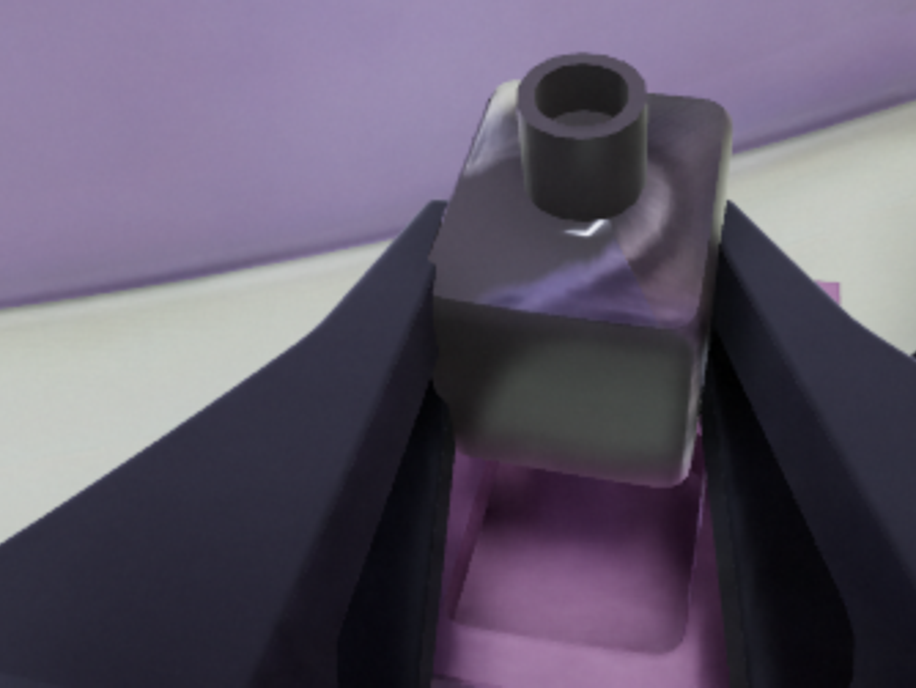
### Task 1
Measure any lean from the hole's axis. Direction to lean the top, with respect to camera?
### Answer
Away from the camera.
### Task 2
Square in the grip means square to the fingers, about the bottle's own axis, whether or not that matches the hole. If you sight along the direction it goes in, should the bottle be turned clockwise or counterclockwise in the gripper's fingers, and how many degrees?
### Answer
Counterclockwise, 12 degrees
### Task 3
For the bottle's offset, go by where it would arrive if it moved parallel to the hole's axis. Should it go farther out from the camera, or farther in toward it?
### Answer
Farther in toward the camera, 4.1 mm.
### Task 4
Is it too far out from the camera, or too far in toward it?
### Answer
Too far out from the camera, 4.1 mm.
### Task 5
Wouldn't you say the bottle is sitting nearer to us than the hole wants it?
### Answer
No
